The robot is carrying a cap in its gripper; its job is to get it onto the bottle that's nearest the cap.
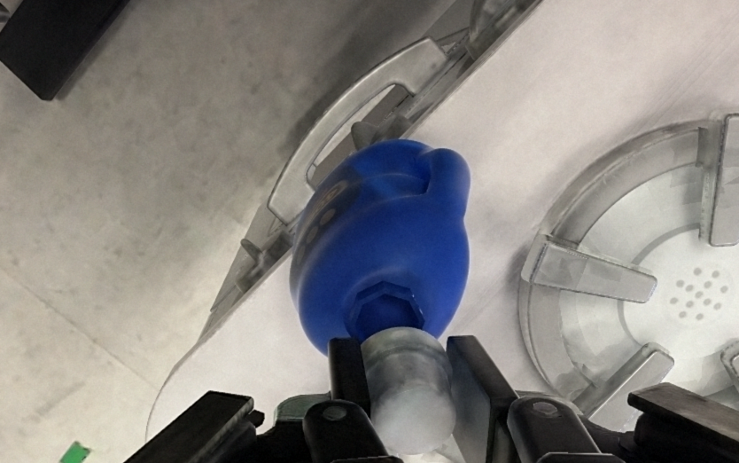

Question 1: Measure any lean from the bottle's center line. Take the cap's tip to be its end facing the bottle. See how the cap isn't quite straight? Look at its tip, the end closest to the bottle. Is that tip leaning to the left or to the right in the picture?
Left

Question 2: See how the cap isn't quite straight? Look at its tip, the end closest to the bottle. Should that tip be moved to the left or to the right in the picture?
Right

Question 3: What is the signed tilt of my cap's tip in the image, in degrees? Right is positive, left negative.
-3°

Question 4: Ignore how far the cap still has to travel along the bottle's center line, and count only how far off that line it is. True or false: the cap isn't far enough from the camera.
False

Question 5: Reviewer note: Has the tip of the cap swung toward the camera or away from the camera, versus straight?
The tip has swung 6° toward the camera.

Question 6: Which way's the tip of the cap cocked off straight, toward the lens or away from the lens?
Toward

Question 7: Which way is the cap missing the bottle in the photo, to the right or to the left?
It's missing it to the right.
